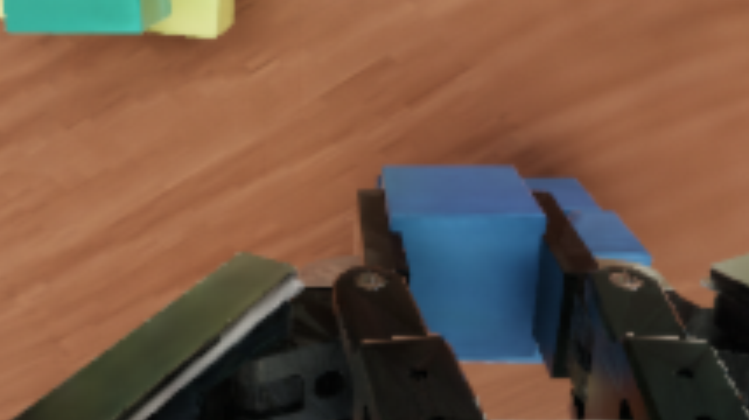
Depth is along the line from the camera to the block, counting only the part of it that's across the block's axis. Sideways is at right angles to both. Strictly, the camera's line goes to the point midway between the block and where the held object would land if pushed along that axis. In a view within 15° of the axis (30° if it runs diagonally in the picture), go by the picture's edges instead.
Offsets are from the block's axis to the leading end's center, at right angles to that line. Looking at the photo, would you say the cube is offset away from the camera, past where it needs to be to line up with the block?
No

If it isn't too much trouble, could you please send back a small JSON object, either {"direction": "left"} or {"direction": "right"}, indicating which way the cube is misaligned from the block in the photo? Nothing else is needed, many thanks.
{"direction": "left"}

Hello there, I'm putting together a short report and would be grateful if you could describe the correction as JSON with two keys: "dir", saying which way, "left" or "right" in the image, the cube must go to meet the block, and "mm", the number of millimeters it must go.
{"dir": "right", "mm": 9}
